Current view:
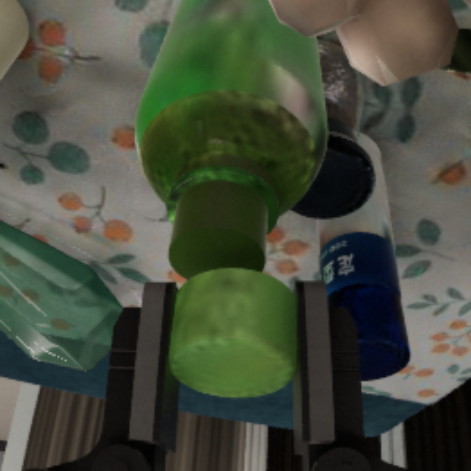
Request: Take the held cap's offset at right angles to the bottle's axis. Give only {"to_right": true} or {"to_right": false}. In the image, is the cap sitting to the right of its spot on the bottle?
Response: {"to_right": true}

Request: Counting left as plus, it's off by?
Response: -6 mm

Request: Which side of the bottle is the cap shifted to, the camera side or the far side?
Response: The camera side, 5 mm.

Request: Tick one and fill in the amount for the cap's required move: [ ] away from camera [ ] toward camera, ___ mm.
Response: Away from camera, 5 mm
